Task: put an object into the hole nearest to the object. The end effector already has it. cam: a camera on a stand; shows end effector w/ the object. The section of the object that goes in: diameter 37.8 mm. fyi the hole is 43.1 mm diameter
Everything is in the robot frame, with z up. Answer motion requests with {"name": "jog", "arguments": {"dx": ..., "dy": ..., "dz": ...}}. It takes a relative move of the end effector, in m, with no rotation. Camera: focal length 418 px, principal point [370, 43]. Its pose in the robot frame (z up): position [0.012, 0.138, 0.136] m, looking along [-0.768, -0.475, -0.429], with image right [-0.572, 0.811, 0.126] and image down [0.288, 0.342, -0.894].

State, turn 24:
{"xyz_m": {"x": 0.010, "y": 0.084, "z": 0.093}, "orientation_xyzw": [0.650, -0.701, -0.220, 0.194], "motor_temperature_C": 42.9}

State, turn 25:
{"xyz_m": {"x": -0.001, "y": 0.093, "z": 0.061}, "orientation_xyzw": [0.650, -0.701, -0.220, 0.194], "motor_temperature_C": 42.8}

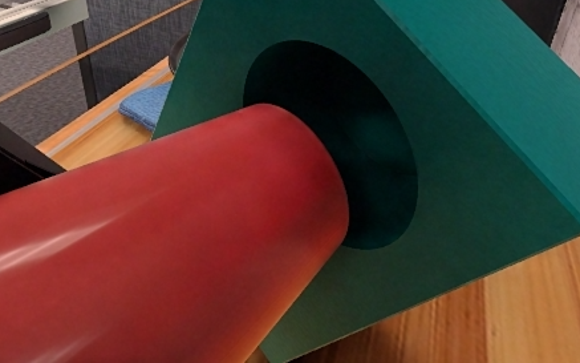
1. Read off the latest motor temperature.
42.8 C
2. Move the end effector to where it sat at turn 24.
{"name": "jog", "arguments": {"dx": 0.011, "dy": -0.009, "dz": 0.032}}
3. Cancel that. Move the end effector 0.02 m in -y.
{"name": "jog", "arguments": {"dx": 0.000, "dy": -0.020, "dz": 0.000}}
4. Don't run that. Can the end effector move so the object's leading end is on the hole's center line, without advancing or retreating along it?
{"name": "jog", "arguments": {"dx": 0.000, "dy": 0.005, "dz": 0.009}}
